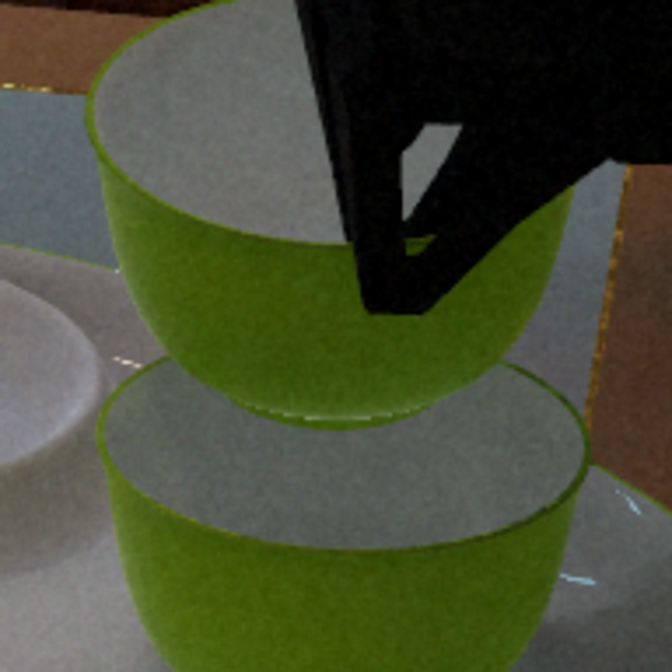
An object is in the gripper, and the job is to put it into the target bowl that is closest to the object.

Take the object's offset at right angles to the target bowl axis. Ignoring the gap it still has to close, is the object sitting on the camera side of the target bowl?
No

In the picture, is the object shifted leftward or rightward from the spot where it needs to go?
It's shifted leftward.

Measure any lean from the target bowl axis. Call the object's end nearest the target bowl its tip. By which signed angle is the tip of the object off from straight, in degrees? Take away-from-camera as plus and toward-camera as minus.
+8°

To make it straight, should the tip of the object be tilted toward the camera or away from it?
The tip should be tilted 8° toward the camera.

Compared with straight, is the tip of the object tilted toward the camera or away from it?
The tip is tilted 8° away from the camera.
